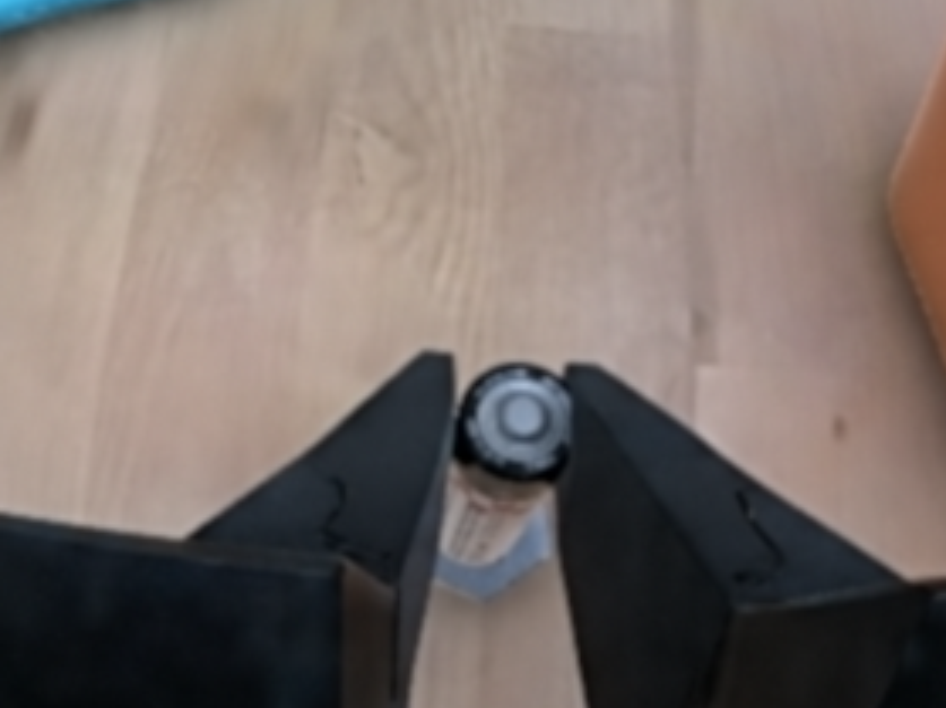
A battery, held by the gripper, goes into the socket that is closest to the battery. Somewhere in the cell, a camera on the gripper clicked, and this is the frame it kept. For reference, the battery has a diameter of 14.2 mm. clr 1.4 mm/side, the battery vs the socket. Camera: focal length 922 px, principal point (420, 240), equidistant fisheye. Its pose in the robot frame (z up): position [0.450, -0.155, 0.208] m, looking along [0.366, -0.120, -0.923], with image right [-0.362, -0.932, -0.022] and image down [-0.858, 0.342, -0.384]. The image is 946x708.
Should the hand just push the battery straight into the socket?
Not yet. Swing the battery's top 4° to the left and 9° toward the bottom of the picture, pivoting on its leading end. Move the battery 1.6 mm to the right and 2.4 mm toward the top of the picture. Then guide it straight in.

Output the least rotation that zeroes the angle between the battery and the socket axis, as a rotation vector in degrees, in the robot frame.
[-7, -6, 0]

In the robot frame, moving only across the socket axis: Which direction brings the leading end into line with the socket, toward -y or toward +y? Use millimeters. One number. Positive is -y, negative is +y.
2.3

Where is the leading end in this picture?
(473, 523)

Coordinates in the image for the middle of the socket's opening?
(477, 521)

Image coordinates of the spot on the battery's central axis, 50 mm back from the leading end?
(523, 415)

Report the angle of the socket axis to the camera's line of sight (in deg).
6°

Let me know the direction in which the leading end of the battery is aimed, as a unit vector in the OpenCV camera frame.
[-0.05, 0.52, 0.85]

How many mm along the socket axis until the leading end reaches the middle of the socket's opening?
Hard to tell when looking along the axis: probably 14 to 32 mm. A look from the side would help.

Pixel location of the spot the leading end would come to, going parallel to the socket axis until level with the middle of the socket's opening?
(469, 534)

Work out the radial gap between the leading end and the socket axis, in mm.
2.9 mm
